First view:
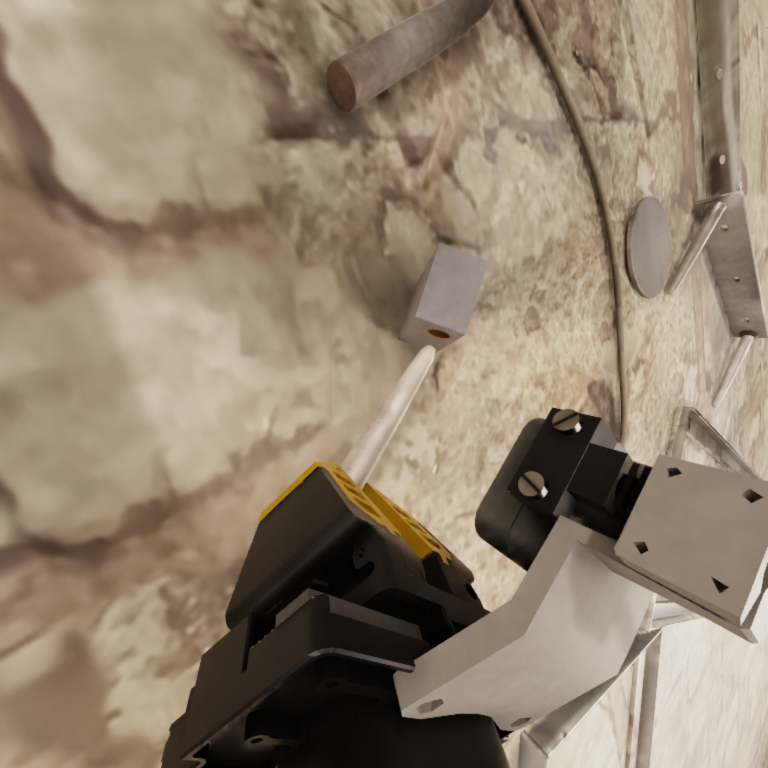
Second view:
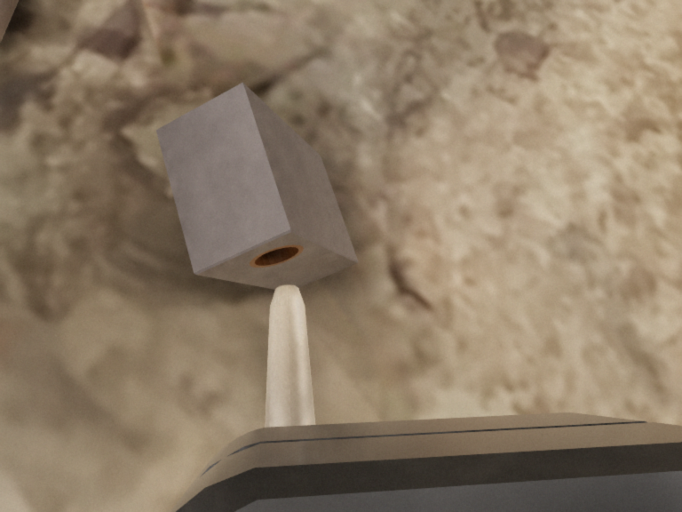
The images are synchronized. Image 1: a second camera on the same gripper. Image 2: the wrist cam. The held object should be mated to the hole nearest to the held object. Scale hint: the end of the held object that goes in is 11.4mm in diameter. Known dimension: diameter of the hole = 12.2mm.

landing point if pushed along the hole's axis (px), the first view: (435, 334)
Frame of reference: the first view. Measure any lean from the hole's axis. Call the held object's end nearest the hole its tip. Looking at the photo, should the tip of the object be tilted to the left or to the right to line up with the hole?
To the left.
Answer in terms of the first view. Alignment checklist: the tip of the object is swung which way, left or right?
right
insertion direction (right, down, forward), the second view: [-0.32, -0.91, 0.25]
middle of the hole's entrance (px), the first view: (439, 334)
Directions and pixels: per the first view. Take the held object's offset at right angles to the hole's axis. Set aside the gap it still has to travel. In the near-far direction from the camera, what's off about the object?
It's too far from the camera.
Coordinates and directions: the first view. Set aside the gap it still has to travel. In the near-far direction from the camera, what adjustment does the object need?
Move it nearer the camera.
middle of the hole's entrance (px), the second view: (276, 256)
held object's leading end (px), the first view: (431, 347)
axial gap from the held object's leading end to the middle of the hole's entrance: 7.9 mm
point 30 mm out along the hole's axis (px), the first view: (422, 384)
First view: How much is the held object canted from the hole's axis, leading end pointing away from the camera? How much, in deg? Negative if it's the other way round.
9
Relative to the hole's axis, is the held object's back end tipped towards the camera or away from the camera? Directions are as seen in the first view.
towards
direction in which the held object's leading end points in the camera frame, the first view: [0.53, -0.82, 0.23]
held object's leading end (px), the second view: (287, 286)
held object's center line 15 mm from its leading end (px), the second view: (288, 342)
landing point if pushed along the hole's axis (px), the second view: (278, 260)
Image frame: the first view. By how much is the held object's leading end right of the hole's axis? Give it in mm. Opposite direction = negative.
-1.8
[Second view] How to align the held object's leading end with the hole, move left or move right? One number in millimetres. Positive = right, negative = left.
-0.2
